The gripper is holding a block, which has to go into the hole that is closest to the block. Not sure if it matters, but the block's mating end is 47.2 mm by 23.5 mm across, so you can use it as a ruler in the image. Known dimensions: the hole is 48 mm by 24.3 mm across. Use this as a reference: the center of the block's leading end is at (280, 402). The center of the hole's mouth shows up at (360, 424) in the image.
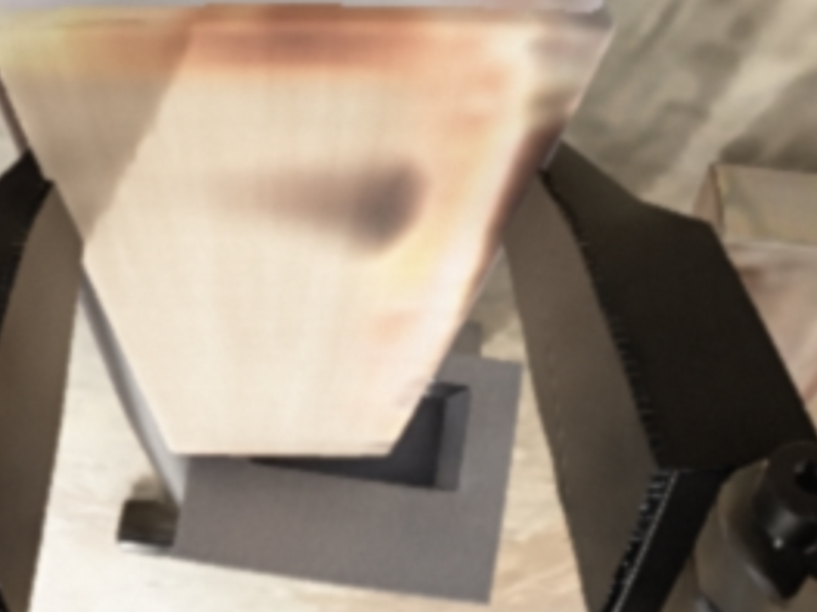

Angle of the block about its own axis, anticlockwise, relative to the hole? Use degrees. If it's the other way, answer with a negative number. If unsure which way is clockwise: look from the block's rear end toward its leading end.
9
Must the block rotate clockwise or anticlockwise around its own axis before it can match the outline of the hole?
clockwise
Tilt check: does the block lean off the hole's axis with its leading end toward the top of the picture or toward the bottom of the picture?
down
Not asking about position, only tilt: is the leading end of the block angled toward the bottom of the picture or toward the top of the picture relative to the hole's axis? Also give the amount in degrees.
down, 10 degrees
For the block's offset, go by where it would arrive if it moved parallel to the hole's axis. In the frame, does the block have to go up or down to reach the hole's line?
It has to go down in the frame.
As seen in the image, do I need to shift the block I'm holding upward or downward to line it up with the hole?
downward
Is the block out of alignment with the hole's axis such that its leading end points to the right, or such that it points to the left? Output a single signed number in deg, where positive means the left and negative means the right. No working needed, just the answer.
1
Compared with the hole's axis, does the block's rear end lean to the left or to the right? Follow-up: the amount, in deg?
right, 1 degree
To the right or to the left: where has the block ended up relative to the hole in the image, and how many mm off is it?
To the left, 17.8 mm
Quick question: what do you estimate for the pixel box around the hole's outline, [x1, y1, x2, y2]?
[244, 355, 472, 493]
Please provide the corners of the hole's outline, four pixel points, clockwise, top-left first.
(262, 355), (472, 386), (457, 493), (244, 462)
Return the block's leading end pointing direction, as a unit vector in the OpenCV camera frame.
[0.06, 0.39, 0.92]
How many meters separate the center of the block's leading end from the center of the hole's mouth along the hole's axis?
Unclear when looking along the axis: roughly 0.0000 to 0.0160 m. A look from the side would help.
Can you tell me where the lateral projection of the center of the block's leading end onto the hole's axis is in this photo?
(362, 423)
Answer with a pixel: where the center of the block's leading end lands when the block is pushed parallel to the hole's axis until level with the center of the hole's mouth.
(280, 404)
